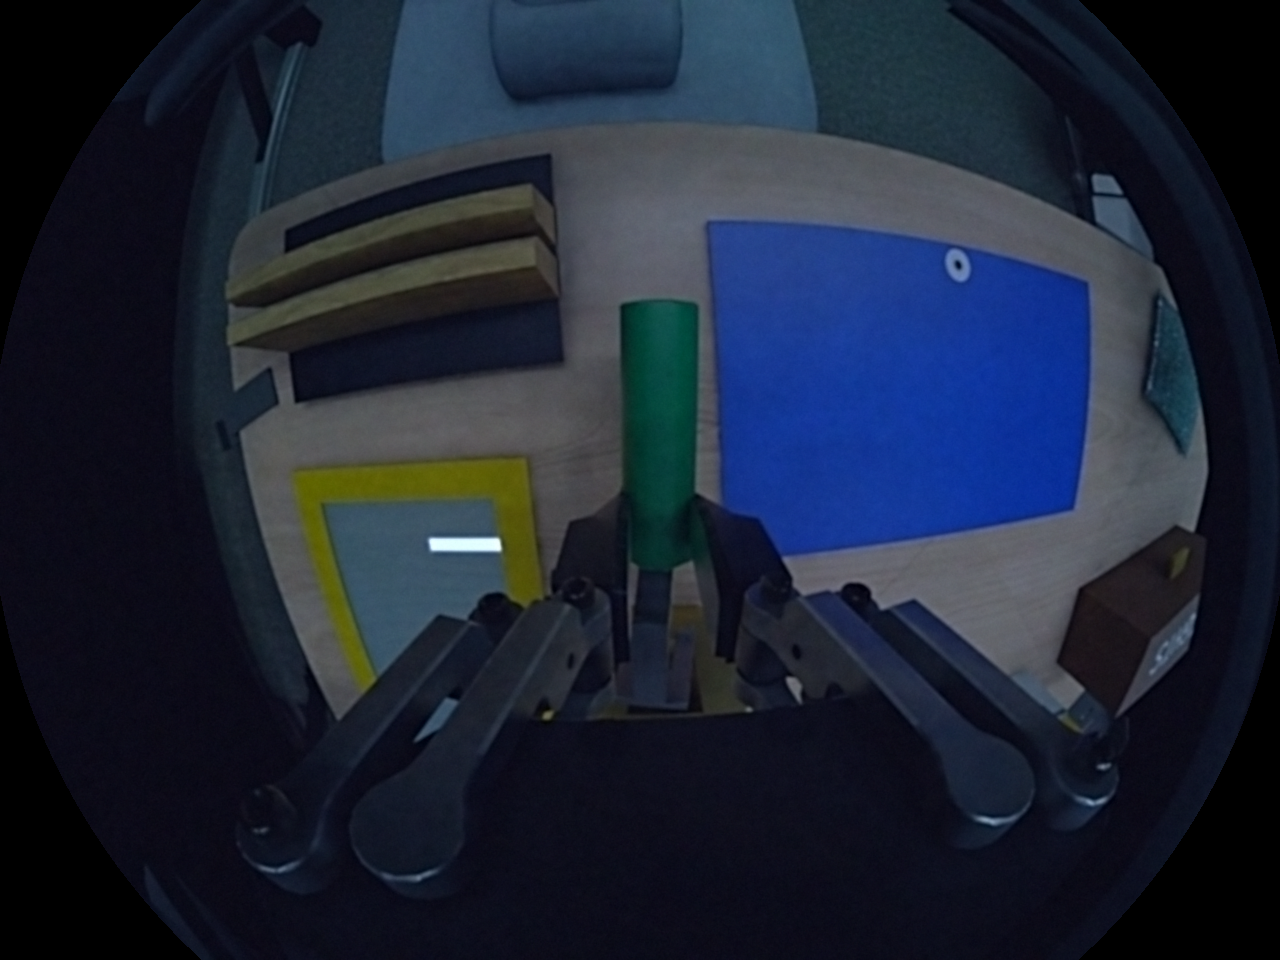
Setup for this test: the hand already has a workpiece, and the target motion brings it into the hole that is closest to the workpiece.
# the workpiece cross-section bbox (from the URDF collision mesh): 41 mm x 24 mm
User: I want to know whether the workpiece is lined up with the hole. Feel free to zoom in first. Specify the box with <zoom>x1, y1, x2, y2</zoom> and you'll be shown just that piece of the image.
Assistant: <zoom>390, 220, 990, 820</zoom>
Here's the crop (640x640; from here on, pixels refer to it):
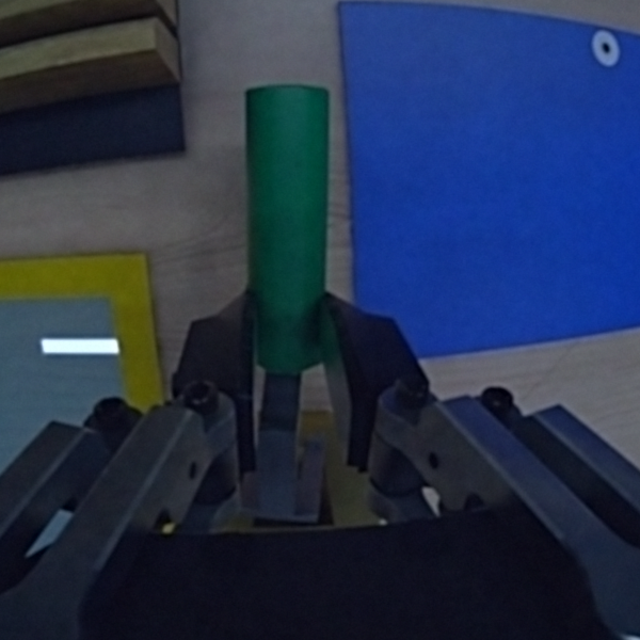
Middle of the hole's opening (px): (290, 483)
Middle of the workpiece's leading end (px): (284, 474)
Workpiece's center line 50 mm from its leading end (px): (286, 335)
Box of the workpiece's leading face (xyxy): [235, 434, 324, 523]
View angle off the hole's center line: 49 deg
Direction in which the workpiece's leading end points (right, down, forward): [0.00, 0.95, 0.31]
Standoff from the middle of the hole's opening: 7 mm
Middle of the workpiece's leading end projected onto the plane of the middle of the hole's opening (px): (284, 490)
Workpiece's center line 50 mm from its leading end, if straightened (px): (287, 333)
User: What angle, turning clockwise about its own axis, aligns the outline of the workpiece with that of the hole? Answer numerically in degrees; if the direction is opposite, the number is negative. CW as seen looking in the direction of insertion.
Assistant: -9
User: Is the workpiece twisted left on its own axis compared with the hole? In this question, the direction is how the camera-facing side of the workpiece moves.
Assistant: Yes
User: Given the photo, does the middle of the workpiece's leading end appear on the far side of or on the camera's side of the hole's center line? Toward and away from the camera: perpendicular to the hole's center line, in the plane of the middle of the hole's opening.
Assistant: Camera's side
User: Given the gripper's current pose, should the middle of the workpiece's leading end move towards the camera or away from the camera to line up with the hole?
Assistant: Away
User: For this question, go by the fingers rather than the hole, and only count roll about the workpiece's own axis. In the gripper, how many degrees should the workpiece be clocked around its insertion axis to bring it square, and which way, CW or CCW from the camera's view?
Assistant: 9° CCW
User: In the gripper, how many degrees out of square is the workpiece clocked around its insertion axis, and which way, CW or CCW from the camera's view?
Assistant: 9° CW
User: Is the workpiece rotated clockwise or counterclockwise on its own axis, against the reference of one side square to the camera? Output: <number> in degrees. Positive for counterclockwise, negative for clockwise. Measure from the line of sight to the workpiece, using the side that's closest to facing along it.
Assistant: -6
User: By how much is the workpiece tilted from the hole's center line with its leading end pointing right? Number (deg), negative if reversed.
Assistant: 0
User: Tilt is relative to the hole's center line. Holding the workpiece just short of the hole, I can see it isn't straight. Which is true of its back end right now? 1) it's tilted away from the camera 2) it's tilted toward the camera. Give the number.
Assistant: 2
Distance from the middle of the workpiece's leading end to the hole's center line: 4 mm
